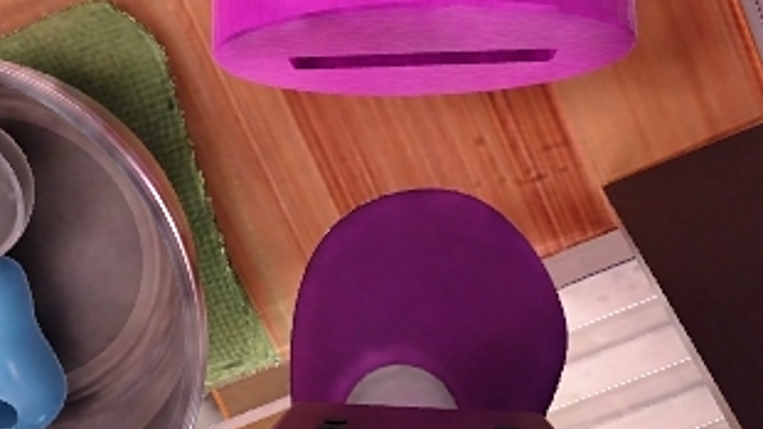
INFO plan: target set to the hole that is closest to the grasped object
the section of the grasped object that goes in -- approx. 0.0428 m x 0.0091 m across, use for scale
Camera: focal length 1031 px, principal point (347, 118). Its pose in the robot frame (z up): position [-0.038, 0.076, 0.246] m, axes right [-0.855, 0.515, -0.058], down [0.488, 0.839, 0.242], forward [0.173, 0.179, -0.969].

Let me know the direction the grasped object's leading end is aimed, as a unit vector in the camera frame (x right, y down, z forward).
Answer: [0.01, -0.99, 0.14]
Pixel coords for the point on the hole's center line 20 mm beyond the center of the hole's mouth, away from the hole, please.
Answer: (425, 178)
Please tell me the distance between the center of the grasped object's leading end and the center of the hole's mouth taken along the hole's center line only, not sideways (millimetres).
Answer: 22.2 mm
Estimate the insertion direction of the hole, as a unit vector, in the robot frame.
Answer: [-0.44, -0.81, -0.39]
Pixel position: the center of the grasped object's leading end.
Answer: (427, 188)
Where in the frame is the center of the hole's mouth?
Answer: (421, 59)
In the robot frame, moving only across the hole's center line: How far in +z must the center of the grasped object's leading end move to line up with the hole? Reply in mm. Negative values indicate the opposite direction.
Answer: -4.2
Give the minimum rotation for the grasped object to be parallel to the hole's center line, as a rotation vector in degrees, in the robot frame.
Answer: [0, -1, 2]
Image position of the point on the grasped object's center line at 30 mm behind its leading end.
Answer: (427, 380)
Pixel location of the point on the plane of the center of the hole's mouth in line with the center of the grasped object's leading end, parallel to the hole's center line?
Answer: (422, 53)
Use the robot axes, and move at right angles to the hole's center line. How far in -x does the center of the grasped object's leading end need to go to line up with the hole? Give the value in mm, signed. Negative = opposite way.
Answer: -0.9
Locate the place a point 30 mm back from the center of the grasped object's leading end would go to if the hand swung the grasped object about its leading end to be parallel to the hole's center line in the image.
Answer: (433, 381)
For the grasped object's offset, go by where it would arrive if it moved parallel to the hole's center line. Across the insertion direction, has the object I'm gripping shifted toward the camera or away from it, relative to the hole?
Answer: It has shifted toward the camera.
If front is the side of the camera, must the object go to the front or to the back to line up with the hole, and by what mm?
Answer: To the back, 4.5 mm.
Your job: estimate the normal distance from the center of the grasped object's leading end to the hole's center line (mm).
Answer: 4.5 mm
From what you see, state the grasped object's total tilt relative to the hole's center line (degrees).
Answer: 2°
